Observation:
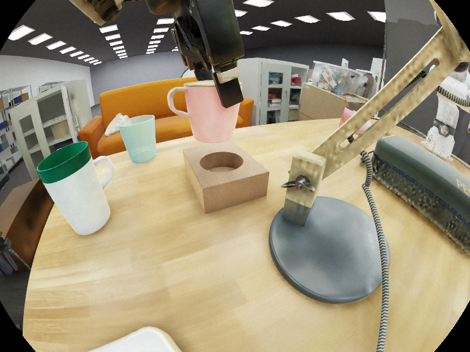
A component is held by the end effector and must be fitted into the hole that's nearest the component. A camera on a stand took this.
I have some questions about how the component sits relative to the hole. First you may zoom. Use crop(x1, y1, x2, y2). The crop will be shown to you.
crop(140, 60, 320, 240)
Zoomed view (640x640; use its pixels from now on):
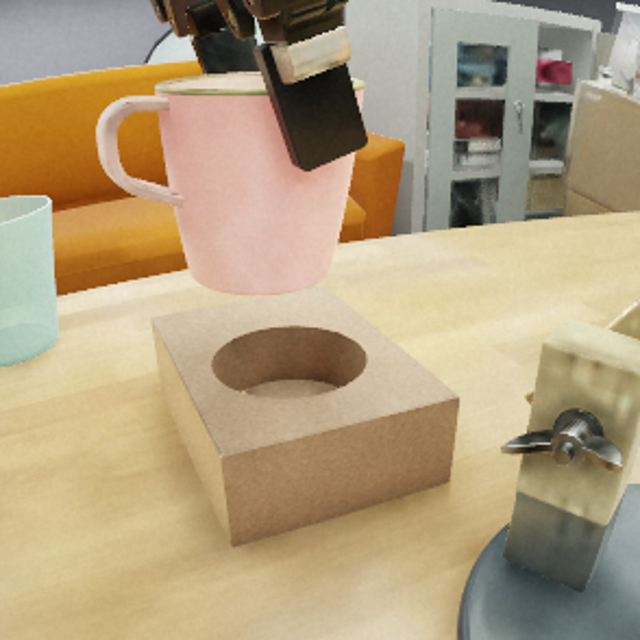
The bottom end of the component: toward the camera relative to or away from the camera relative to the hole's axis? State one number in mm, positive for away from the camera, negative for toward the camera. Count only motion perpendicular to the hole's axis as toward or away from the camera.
-8.3
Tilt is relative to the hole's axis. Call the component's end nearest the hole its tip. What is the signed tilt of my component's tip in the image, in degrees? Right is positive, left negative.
-2°
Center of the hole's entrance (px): (289, 358)
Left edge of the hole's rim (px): (211, 362)
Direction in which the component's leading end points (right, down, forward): [-0.04, 0.83, 0.56]
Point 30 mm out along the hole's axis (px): (286, 286)
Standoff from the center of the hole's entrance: 40.1 mm
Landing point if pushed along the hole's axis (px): (266, 369)
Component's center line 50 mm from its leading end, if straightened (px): (254, 128)
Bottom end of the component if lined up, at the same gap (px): (285, 260)
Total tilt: 3 degrees
